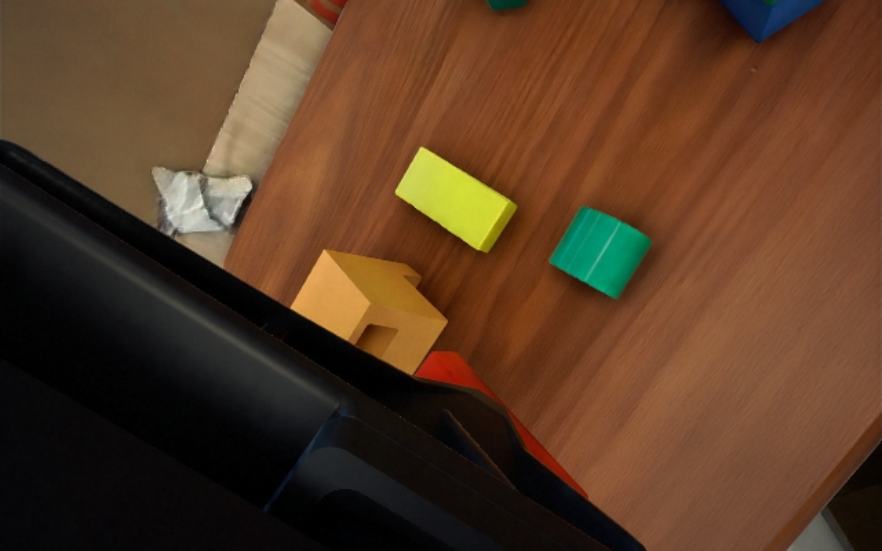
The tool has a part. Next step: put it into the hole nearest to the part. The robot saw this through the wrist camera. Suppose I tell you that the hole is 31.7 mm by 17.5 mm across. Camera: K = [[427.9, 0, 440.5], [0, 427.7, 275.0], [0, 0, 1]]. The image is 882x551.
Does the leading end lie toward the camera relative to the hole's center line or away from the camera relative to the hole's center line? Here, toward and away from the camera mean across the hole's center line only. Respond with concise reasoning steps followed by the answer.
Leading end at (421, 380), hole at (364, 357)
Gap along the axis ≈ 30.3 mm
Pushed straight in, it lands at (379, 329)
Its miss has a component of 13.4 px toward the camera
Scale that way ≈ 1.55 px/mm
Offset = 13.4 / 1.55 = 8.6 mm
So: Toward

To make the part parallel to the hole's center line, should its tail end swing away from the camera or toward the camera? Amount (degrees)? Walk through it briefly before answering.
If it were straight, the part would be seen about 59° from end-on
It's seen about 65° from end-on
Its tail end leans 65 - 59 = 6° away from the camera, so its leading end points toward the camera
So: Toward, 6°

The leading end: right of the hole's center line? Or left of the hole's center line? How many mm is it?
Right, 11.2 mm

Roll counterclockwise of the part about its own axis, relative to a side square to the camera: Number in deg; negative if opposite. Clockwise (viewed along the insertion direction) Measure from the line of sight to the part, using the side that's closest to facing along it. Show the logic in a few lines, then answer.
Across its leading end, its midline runs from (399, 410) to (444, 349)
Square to the camera, that would run from (389, 408) to (452, 354)
So it's rolled about 29° counterclockwise
So: +29

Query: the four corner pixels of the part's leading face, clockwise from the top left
(431, 349), (455, 350), (412, 408), (386, 412)

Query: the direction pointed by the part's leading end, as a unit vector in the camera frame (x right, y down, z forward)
[-0.60, -0.58, 0.55]

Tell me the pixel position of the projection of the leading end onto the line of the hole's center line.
(404, 411)
